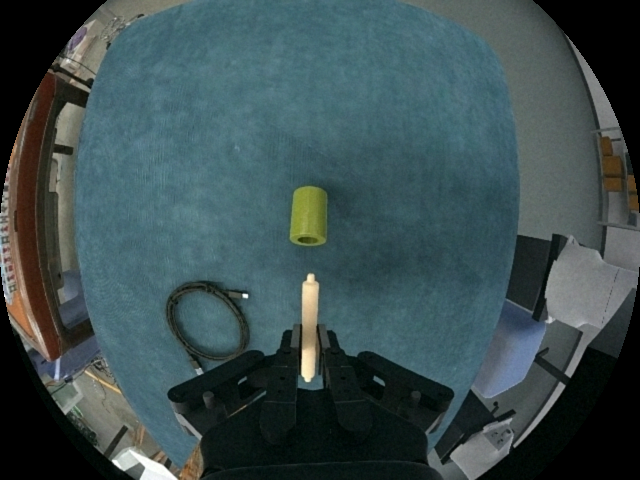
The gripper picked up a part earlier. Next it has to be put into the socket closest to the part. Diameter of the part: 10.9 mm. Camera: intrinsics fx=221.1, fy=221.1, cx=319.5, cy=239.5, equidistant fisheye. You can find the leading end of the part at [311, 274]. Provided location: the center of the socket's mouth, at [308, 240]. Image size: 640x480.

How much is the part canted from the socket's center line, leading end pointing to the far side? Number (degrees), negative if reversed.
-29
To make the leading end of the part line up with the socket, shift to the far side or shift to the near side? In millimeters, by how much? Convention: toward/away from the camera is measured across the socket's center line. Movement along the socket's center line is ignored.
Unclear from this view: somewhere between 3 mm to the far side and 13 mm to the far side. I'd look again from closer, or from another side.
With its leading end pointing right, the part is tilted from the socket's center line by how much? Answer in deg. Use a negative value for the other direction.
0
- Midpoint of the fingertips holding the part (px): [309, 339]
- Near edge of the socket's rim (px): [308, 236]
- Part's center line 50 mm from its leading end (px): [309, 336]
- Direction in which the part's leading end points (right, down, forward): [0.05, -0.98, -0.17]
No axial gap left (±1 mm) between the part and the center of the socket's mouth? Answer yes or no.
No
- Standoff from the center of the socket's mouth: 26 mm
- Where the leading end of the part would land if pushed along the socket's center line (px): [312, 238]
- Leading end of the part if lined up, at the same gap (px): [306, 275]
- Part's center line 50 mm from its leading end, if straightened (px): [308, 349]
